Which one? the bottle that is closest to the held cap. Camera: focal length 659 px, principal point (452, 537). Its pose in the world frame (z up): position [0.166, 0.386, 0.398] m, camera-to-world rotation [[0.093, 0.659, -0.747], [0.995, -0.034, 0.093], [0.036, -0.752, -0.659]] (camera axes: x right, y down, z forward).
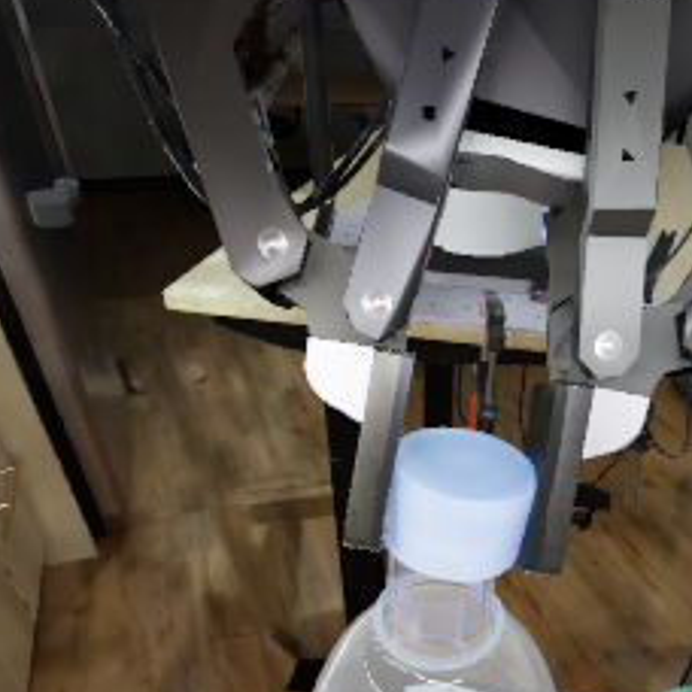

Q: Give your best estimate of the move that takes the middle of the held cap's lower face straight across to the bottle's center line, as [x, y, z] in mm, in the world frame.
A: [1.8, -1.9, 0.0]

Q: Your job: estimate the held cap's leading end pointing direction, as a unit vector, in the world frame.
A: [0.07, -0.15, -0.99]

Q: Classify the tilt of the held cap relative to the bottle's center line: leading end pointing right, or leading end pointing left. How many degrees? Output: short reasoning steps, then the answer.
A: Leading end at (449, 535)
10 mm back along its center line: (458, 497)
If it were straight, that would be at (451, 498)
The difference has a component of 6.7 px right
At about 4.9 px/mm, that's 6.7 / 4.9 = 1.4 mm
Its top leans asin(1.4 / 10) = 8° that way, so its leading end points left
So: 8° left

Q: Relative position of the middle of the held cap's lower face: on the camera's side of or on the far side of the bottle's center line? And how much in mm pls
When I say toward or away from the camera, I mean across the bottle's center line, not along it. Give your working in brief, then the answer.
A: Leading end at (449, 535), bottle at (440, 561)
Gap along the axis ≈ 5.9 mm
Pushed straight on, it lands at (449, 555)
Its miss has a component of 6.2 px away from the camera
Scale that way ≈ 3.13 px/mm
Offset = 6.2 / 3.13 = 2.0 mm
So: 2.0 mm to the far side

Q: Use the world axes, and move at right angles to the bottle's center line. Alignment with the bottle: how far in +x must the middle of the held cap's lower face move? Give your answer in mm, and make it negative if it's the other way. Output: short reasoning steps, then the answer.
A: Move right ≈ -1.7 mm, along [0.11, 0.99, 0.00]
Move away from the camera ≈ -2.0 mm, along [-0.99, 0.11, 0.00]
x: -1.7 × 0.11 + -2.0 × -0.99 = 1.8 mm
So: 1.8

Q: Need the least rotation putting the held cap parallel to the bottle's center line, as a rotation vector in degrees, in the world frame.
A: [8, 4, 0]

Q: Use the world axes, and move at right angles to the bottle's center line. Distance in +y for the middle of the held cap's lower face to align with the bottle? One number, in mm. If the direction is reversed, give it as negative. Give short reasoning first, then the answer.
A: Move right ≈ -1.7 mm, along [0.11, 0.99, 0.00]
Move away from the camera ≈ -2.0 mm, along [-0.99, 0.11, 0.00]
y: -1.7 × 0.99 + -2.0 × 0.11 = -1.9 mm
So: -1.9

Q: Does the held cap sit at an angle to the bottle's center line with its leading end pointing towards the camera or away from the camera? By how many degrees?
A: 5° towards

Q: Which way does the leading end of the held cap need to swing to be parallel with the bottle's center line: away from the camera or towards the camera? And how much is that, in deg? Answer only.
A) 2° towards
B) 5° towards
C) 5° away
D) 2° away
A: C

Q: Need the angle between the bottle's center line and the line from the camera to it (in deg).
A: 47

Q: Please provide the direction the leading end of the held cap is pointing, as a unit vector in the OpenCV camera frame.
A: [-0.17, 0.79, 0.58]

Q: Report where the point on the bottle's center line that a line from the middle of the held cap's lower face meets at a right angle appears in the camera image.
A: (441, 541)
